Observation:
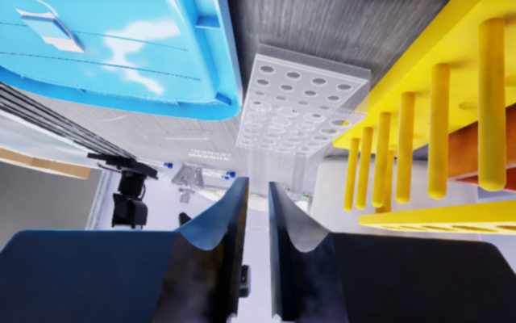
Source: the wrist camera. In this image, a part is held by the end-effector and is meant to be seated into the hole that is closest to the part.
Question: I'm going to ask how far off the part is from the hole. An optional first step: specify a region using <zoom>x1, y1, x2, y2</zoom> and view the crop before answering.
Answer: <zoom>200, 70, 300, 170</zoom>
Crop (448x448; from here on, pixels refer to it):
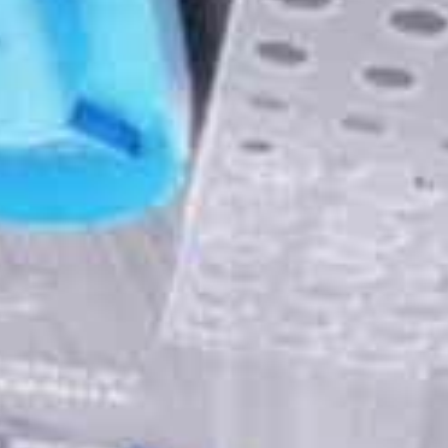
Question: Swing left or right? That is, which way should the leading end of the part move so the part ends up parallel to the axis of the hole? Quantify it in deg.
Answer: 7 deg right
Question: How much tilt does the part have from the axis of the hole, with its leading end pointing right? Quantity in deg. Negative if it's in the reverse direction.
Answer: -7
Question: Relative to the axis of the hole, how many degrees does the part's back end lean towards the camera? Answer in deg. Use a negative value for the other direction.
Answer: +16
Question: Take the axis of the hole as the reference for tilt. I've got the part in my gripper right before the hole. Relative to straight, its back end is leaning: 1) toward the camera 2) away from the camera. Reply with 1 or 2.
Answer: 1
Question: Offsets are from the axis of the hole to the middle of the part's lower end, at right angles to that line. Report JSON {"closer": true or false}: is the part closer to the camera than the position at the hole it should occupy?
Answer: {"closer": true}
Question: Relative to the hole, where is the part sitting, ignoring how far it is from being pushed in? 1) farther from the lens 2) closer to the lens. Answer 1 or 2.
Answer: 2
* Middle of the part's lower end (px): (269, 165)
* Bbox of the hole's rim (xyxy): [226, 142, 317, 182]
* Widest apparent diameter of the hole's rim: 92 px
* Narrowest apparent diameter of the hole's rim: 37 px
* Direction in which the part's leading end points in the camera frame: [0.02, -0.88, 0.47]
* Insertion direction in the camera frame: [0.17, -0.96, 0.22]
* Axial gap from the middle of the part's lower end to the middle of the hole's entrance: 0.0030 m
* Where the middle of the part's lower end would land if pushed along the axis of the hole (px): (273, 146)
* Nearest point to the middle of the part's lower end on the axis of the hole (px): (267, 182)
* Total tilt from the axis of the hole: 17 deg
